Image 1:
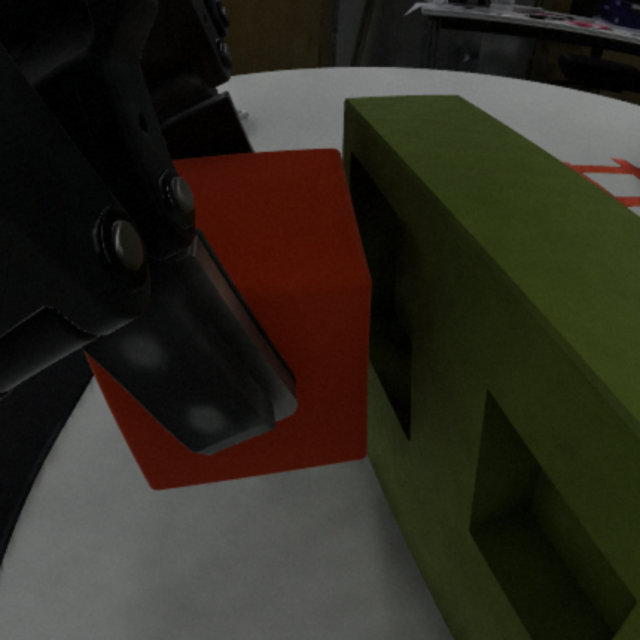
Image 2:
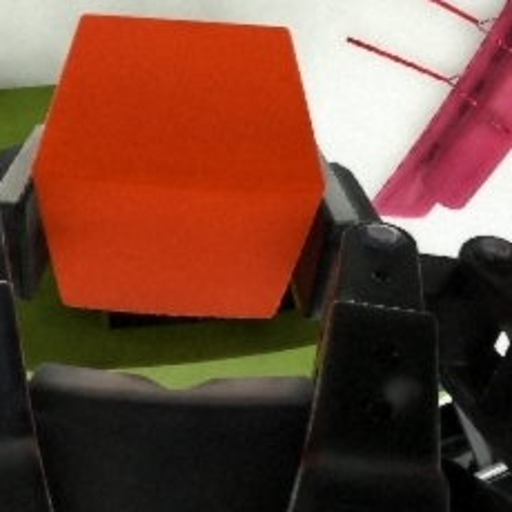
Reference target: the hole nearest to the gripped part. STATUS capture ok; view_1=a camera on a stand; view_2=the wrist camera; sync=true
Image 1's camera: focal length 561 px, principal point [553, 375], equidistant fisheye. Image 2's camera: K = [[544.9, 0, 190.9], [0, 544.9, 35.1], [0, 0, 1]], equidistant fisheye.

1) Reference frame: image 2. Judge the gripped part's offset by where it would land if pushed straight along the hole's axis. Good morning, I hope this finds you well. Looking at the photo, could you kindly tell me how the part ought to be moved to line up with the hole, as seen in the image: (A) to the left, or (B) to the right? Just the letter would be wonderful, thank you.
B

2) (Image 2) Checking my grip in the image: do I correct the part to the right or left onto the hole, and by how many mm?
Right, 6 mm

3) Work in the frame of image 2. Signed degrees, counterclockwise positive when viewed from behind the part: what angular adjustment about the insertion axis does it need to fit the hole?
+6.9

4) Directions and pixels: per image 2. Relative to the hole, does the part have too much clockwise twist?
Yes.

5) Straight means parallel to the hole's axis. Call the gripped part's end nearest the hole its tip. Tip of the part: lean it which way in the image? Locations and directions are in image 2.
Right

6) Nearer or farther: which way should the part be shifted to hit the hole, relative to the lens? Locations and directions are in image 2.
Farther

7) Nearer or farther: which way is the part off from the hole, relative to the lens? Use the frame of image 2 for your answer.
Nearer
